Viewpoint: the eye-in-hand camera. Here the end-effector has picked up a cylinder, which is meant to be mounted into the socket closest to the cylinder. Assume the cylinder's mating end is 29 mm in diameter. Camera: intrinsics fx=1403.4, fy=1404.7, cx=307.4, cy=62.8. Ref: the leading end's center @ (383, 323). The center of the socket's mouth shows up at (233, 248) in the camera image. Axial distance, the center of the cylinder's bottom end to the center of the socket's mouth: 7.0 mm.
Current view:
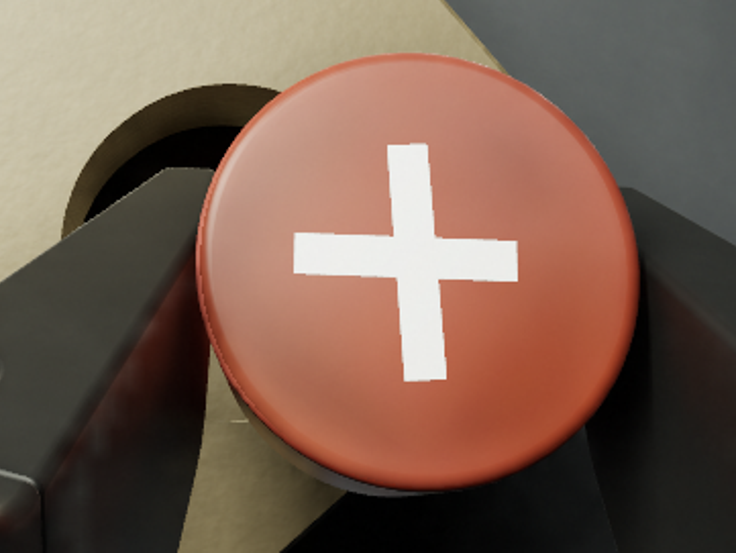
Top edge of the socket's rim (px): (235, 81)
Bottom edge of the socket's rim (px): (230, 424)
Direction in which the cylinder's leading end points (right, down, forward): [-0.04, 0.32, 0.95]
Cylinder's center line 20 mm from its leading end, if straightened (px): (423, 305)
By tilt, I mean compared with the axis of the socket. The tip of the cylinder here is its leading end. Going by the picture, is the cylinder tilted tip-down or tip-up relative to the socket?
tip-down
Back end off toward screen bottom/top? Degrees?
Toward screen top, 4.4°
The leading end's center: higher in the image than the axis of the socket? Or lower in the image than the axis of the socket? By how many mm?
Lower, 7.1 mm
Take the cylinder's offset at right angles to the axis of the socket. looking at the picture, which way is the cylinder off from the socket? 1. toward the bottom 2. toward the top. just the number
1
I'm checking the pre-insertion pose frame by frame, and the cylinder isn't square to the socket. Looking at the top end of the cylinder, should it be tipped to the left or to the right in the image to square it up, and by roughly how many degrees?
To the right, about 3.0°
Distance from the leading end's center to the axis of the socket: 14.5 mm
